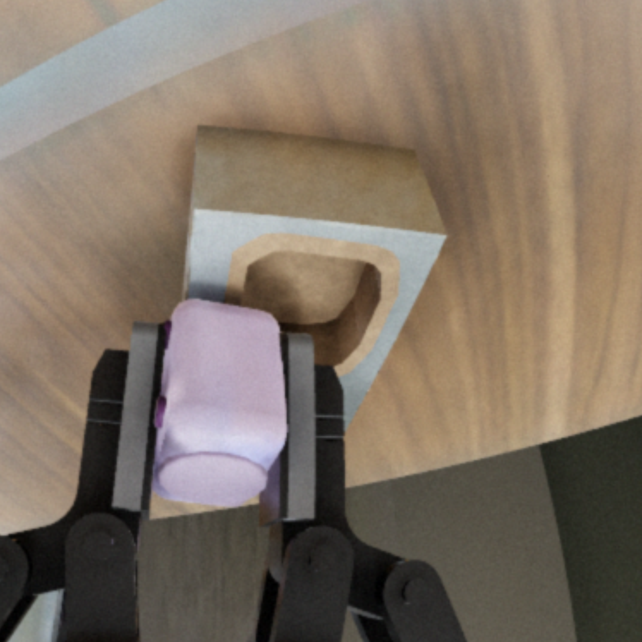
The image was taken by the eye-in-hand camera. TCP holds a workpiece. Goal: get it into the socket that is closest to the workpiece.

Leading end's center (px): (214, 344)
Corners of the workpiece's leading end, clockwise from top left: (181, 291), (277, 305), (242, 388), (161, 377)
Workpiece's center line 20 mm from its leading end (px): (213, 422)
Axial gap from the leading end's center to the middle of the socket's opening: 5 mm
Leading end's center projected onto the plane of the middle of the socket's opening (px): (215, 326)
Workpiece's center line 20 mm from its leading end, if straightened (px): (213, 423)
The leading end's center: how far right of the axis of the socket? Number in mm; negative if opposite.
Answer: -20
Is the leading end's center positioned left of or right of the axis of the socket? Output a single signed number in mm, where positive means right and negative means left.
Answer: -20
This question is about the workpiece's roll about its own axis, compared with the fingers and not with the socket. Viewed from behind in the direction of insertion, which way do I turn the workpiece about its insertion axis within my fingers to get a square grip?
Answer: Anticlockwise
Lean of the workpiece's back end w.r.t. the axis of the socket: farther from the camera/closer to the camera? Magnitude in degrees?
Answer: 1° closer
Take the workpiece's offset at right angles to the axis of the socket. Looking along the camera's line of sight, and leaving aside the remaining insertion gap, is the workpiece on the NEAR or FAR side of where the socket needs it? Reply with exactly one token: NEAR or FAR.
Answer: FAR
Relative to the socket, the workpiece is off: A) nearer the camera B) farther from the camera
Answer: B
